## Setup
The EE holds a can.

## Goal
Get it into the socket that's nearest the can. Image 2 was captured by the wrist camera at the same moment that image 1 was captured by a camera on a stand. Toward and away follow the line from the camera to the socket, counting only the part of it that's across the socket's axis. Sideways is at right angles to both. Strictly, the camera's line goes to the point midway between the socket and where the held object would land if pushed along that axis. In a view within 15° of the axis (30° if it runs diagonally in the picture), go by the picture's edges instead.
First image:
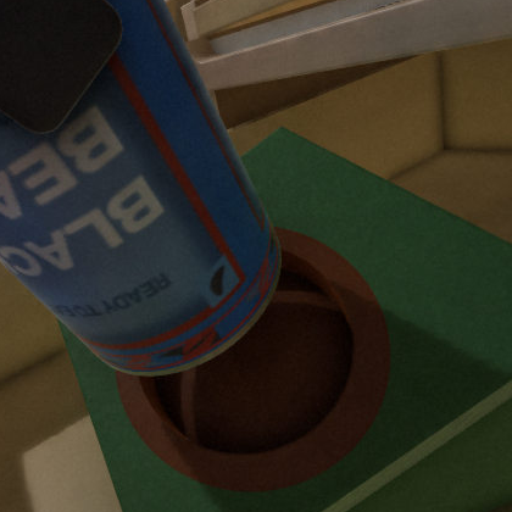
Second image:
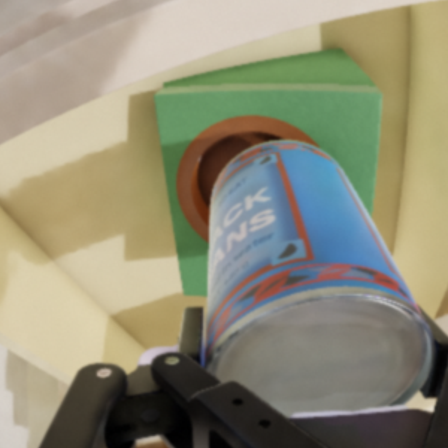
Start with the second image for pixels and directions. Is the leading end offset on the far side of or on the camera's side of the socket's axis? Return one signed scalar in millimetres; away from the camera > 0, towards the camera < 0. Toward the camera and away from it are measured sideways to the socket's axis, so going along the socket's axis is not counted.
-7.0

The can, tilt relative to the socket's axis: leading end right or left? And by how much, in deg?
left, 10°

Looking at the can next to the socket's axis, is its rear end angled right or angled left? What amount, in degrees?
right, 10°
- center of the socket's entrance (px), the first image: (229, 332)
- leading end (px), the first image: (172, 276)
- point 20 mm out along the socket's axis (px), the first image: (210, 306)
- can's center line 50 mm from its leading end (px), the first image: (94, 167)
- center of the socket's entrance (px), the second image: (254, 193)
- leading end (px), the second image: (281, 206)
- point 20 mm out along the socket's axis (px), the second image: (250, 209)
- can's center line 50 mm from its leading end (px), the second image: (295, 263)
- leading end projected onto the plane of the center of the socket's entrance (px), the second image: (283, 187)
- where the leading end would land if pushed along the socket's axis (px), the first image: (195, 306)
